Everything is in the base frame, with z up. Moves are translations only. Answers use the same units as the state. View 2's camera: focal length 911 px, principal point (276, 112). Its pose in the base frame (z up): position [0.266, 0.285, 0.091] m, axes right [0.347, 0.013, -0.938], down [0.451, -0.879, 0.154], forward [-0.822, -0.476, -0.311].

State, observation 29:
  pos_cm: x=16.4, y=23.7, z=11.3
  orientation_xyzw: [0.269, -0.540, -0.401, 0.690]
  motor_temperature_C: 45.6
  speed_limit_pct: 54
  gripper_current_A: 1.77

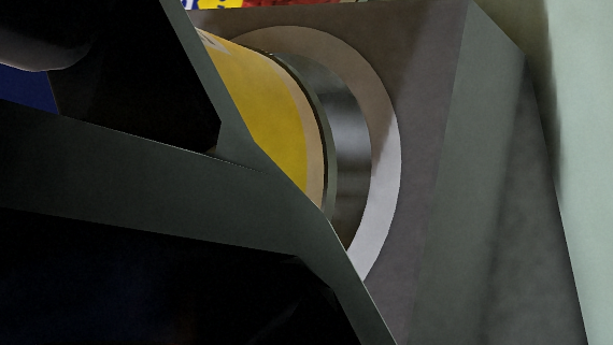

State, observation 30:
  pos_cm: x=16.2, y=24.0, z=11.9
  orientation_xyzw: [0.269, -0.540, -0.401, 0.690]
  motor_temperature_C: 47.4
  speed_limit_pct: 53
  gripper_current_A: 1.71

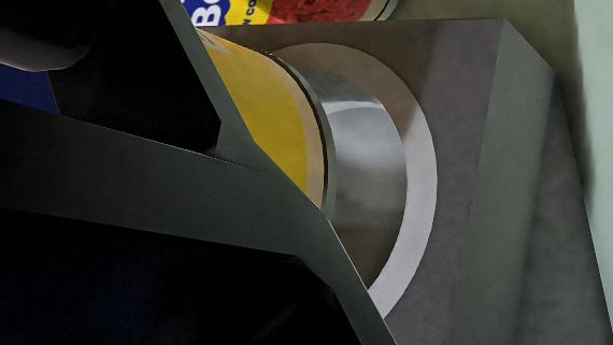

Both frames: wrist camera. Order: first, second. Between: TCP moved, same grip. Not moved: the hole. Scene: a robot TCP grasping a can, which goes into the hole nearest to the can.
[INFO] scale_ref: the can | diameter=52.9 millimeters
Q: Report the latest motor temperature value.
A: 47.4 C
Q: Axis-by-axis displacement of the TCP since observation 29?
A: x=-0.2, y=0.3, z=0.6
